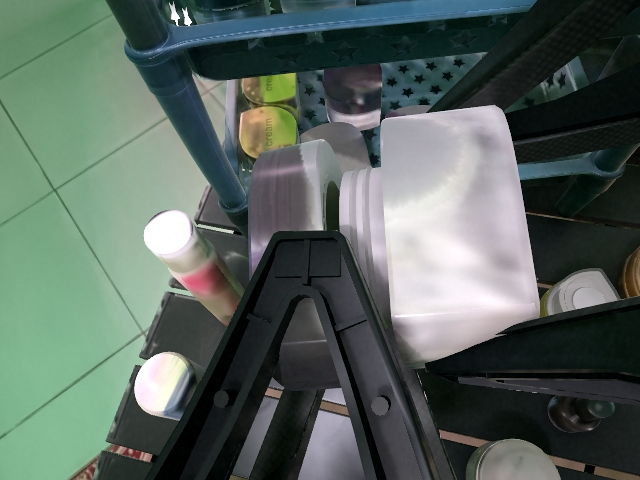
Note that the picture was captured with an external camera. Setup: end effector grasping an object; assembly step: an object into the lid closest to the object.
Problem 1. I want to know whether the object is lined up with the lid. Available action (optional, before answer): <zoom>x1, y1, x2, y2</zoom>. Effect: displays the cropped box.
<zoom>240, 60, 620, 440</zoom>
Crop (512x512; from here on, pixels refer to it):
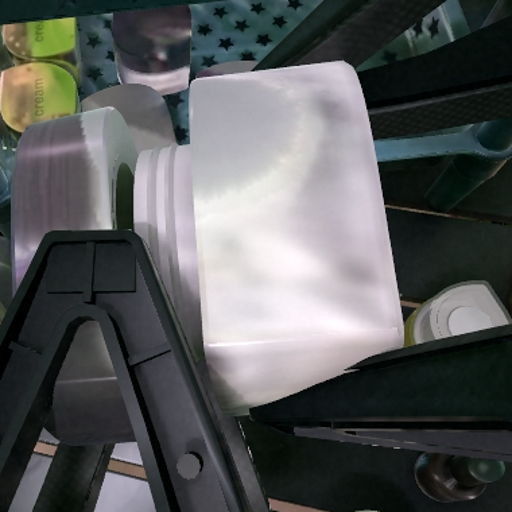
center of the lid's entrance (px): [142, 272]
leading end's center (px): [156, 254]
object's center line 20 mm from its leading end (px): [276, 243]
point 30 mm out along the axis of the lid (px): [325, 247]
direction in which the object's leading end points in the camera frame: [-0.97, 0.10, 0.23]
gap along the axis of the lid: 2.6 mm
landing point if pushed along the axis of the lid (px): [141, 256]
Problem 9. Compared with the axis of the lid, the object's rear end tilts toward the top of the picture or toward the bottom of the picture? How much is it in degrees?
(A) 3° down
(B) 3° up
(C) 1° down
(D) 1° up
A
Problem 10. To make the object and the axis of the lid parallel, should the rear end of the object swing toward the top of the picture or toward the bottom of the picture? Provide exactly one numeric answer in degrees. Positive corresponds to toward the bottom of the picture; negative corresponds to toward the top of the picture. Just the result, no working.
-3
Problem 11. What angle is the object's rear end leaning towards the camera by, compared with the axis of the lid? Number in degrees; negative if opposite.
2
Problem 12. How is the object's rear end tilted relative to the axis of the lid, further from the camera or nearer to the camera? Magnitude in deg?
2° nearer
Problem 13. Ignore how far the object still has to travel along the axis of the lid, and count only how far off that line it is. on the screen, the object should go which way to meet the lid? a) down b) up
a
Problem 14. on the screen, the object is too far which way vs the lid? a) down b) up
b
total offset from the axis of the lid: 2.9 mm
